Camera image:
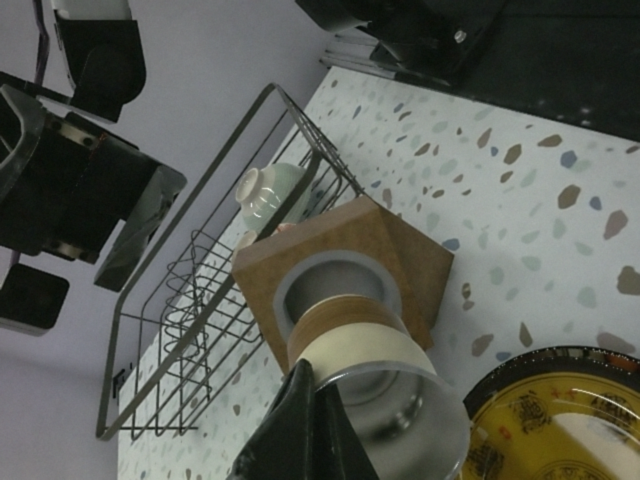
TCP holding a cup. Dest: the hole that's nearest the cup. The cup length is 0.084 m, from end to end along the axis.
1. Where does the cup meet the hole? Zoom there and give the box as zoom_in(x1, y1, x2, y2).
zoom_in(180, 200, 460, 480)
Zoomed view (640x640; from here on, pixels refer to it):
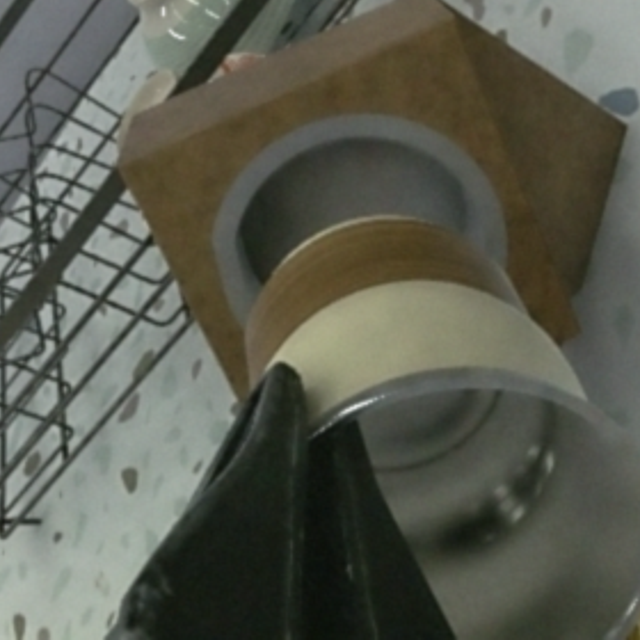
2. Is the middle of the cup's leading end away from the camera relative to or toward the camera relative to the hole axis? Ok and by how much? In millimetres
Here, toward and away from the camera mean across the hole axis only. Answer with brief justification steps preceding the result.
Leading end at (379, 329), hole at (359, 257)
Gap along the axis ≈ 30.9 mm
Pushed straight in, it lands at (365, 279)
Its miss has a component of 22.1 px away from the camera
Scale that way ≈ 3.3 px/mm
Offset = 22.1 / 3.3 = 6.7 mm
Answer: away, 6.7 mm
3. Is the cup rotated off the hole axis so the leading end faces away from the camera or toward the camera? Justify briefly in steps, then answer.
If it were straight, the cup would be seen about 28° from end-on
It's seen about 31° from end-on
Its back end leans 31 - 28 = 3° away from the camera, so its leading end points toward the camera
Answer: toward
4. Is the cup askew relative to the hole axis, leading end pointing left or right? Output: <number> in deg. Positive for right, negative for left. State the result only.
-1
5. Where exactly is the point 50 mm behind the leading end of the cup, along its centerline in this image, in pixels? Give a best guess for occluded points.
(417, 451)
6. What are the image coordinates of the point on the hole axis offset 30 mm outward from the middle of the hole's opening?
(373, 304)
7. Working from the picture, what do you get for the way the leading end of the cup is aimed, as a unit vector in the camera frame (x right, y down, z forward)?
[-0.10, -0.29, 0.95]
